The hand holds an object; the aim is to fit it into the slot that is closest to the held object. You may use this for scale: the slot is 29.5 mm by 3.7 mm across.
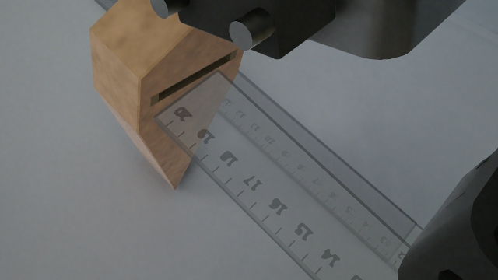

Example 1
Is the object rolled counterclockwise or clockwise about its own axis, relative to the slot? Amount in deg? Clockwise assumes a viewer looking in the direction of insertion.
7.8° counterclockwise
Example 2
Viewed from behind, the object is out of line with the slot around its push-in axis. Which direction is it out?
Counterclockwise
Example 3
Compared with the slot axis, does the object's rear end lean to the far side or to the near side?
Far side
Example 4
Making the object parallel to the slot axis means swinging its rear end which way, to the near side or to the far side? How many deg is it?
3.6° to the near side
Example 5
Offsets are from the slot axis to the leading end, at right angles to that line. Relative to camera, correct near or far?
Near
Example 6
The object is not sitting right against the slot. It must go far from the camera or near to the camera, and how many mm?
Near to the camera, by 2 mm.
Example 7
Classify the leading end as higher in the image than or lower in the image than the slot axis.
Lower
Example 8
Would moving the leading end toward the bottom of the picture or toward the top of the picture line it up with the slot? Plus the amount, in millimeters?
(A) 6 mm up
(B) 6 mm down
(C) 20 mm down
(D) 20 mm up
A
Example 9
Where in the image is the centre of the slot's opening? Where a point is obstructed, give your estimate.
[196, 76]
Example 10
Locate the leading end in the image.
[186, 93]
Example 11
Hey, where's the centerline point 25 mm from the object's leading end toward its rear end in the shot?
[242, 147]
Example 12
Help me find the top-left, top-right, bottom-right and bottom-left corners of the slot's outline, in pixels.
[158, 93], [231, 52], [229, 60], [158, 101]
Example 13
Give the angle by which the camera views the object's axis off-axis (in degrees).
68.2
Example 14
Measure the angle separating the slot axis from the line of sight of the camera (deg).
64.0
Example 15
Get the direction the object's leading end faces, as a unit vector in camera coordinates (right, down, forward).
[-0.71, -0.67, 0.21]
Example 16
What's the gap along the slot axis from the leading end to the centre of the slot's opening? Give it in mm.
1 mm
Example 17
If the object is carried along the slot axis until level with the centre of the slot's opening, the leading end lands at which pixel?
[185, 92]
